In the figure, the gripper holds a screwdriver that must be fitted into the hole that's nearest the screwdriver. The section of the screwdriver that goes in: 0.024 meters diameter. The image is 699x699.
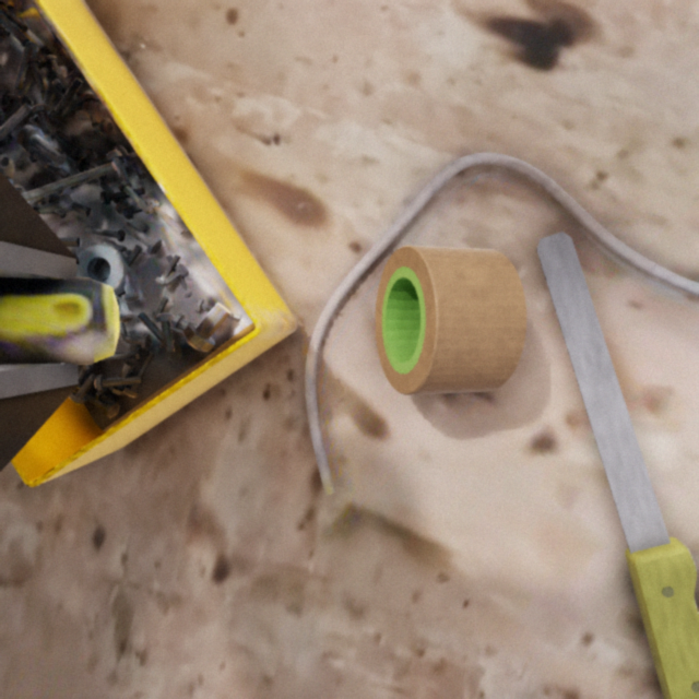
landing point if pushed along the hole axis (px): [384, 321]
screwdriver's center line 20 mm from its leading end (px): [37, 321]
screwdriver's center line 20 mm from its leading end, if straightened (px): [38, 321]
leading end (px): [118, 321]
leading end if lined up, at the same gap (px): [115, 320]
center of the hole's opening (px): [401, 320]
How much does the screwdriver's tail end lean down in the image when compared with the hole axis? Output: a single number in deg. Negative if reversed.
0
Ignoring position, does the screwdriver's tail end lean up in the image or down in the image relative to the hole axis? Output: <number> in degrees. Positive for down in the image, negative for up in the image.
0
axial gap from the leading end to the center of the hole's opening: 80 mm
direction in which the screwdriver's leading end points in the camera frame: [0.91, -0.02, 0.41]
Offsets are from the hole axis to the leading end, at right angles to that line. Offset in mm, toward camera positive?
-14 mm
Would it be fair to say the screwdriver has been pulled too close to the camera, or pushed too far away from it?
pushed
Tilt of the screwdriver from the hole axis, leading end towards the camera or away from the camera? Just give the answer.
away
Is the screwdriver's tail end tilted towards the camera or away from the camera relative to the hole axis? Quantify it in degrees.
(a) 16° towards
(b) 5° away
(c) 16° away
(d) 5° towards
d
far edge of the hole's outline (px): [385, 320]
